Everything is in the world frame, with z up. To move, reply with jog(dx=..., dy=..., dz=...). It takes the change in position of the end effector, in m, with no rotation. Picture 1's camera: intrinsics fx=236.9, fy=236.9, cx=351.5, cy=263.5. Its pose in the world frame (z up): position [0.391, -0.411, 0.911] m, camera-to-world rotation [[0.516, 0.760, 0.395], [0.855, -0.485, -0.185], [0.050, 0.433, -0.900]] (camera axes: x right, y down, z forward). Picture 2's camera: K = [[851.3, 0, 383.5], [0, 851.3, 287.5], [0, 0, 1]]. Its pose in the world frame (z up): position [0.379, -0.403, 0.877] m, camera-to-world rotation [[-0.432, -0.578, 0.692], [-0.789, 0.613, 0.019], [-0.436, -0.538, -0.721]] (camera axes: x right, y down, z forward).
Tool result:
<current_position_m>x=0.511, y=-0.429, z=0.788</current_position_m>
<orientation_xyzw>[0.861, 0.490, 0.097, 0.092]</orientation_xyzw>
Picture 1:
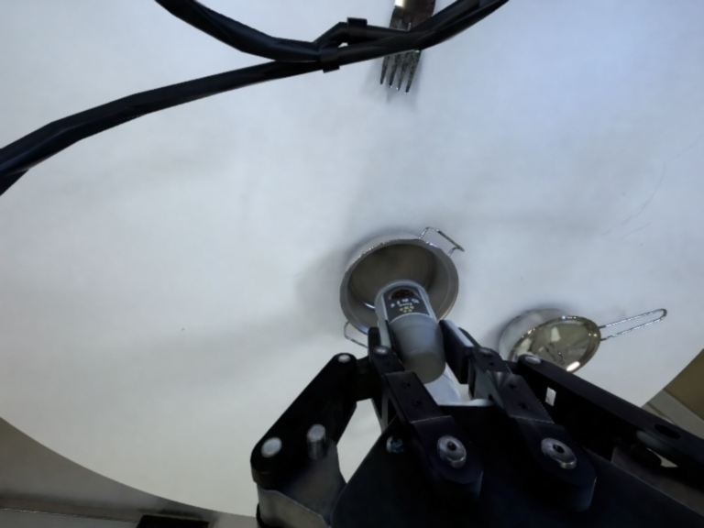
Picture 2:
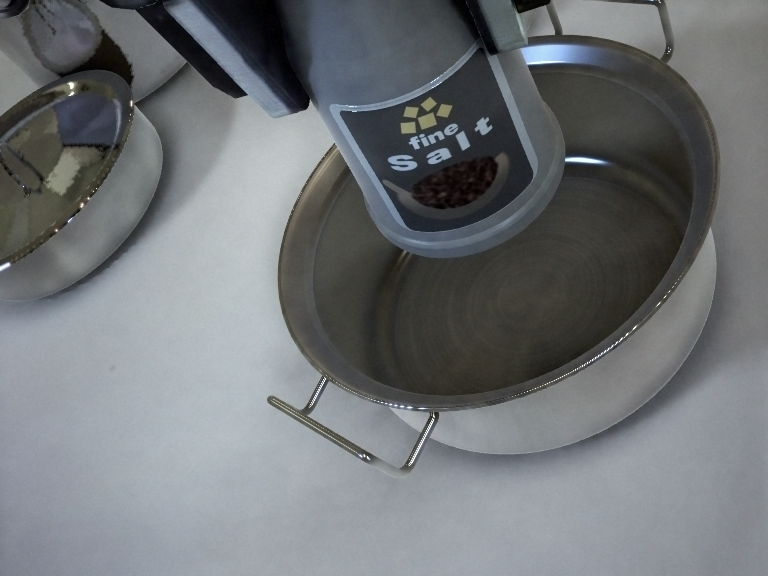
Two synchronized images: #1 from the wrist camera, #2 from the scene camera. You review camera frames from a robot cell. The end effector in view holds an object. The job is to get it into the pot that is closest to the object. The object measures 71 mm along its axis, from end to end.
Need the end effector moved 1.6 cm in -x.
jog(dx=-0.016, dy=0.000, dz=0.000)

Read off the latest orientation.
[0.861, 0.490, 0.097, 0.092]

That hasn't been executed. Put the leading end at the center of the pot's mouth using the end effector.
jog(dx=-0.005, dy=0.002, dz=-0.004)
